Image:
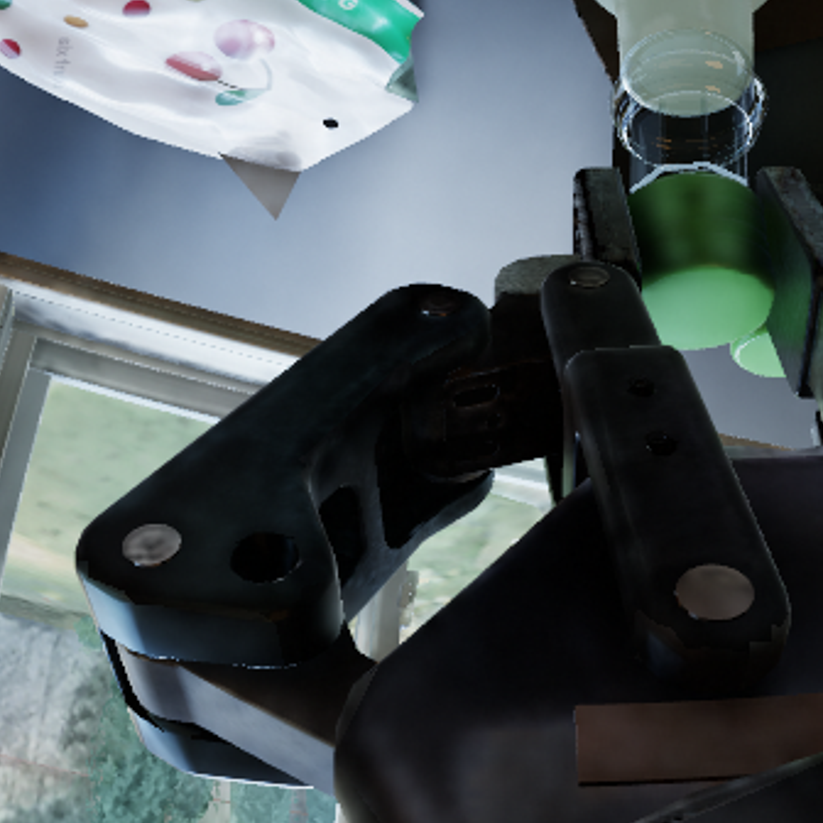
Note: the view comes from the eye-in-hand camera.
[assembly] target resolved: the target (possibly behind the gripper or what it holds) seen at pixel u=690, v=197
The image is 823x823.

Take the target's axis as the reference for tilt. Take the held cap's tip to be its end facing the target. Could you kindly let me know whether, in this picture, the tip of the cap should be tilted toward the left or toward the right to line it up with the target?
The tip should be tilted toward the right.
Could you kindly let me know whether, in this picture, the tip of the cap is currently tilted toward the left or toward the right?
The tip is tilted toward the left.
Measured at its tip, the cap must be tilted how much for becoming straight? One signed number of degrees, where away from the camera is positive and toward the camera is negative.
-4°
